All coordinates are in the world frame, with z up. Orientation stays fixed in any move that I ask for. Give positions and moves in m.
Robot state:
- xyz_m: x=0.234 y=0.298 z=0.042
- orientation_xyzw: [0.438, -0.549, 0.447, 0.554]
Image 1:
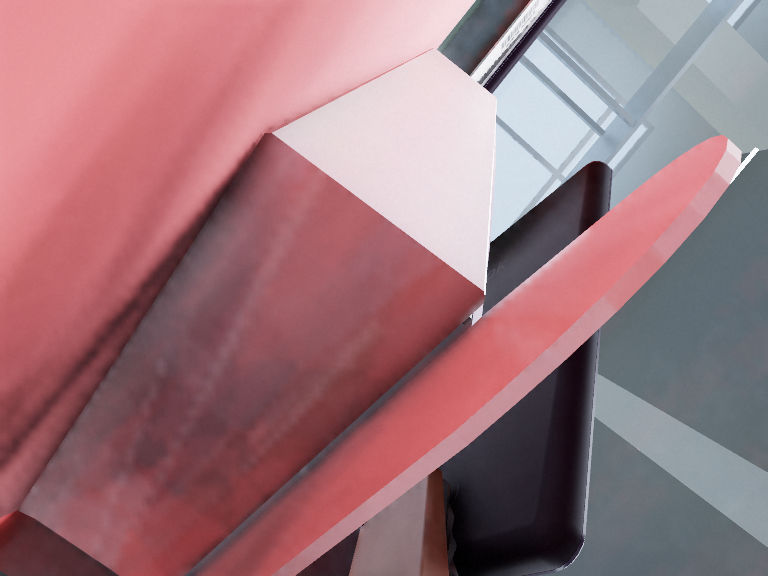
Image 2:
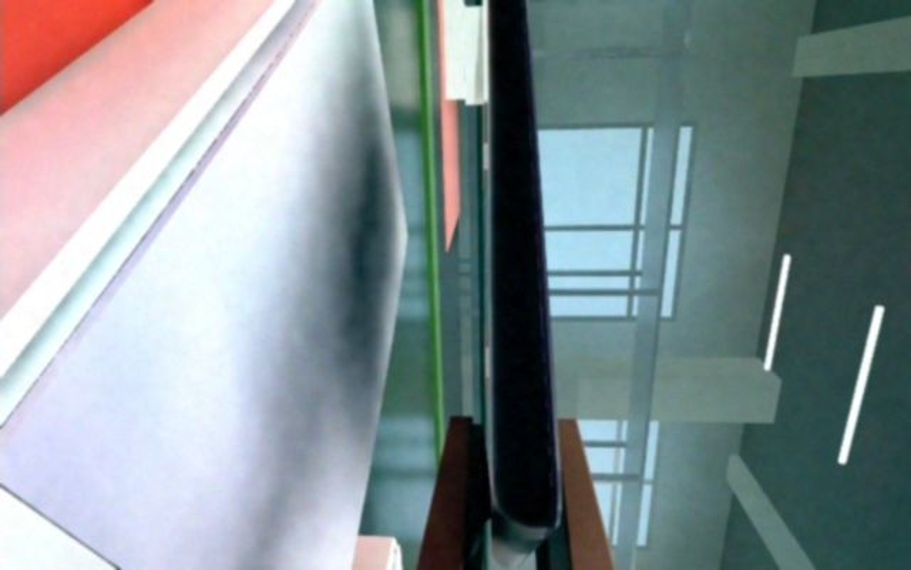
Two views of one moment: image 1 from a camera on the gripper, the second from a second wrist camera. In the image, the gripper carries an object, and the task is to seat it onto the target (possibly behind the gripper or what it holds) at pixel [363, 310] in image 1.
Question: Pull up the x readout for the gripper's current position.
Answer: 0.234 m

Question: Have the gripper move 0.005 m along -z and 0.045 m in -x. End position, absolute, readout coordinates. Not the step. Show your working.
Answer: Now at x=0.234 y=0.298 z=0.042
Move by x=-0.045 y=0.000 z=-0.005
x: 0.234 - 0.045 = 0.189
y: 0.298 + 0.000 = 0.298
z: 0.042 - 0.005 = 0.037
=> x=0.189 y=0.298 z=0.037
